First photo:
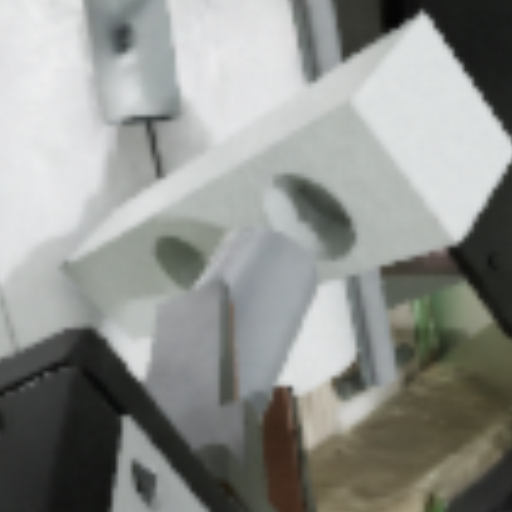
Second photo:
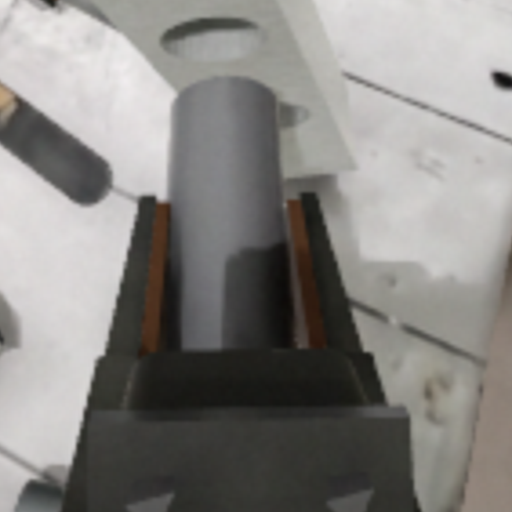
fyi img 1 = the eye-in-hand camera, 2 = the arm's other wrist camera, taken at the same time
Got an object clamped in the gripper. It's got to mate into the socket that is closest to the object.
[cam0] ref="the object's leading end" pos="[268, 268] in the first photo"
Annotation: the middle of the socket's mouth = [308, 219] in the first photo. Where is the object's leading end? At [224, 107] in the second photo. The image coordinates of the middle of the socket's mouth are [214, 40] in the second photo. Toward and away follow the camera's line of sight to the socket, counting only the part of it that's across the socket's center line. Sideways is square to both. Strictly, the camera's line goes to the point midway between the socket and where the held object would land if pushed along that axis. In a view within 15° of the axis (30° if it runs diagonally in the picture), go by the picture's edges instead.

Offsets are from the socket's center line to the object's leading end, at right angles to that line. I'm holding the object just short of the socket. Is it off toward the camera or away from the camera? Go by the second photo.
It's off away from the camera.
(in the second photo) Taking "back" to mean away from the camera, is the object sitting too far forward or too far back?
too far back
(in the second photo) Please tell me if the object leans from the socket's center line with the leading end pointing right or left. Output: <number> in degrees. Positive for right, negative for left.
0
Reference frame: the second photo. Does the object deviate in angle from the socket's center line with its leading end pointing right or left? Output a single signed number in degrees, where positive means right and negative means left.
0
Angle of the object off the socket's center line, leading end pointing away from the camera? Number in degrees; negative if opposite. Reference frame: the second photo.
15
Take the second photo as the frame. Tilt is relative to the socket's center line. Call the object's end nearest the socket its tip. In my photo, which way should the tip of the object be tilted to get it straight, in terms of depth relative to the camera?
Toward the camera
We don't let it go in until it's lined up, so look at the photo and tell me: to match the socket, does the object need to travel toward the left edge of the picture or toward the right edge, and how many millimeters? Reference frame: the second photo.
Toward the left edge, 2 mm
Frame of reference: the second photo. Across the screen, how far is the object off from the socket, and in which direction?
2 mm to the right
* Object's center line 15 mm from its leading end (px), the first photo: [250, 306]
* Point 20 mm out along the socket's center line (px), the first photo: [270, 268]
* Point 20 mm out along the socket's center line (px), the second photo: [216, 112]
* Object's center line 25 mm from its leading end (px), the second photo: [227, 197]
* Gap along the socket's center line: 18 mm
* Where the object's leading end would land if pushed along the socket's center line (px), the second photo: [222, 45]
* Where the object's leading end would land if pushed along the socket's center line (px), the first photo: [301, 226]
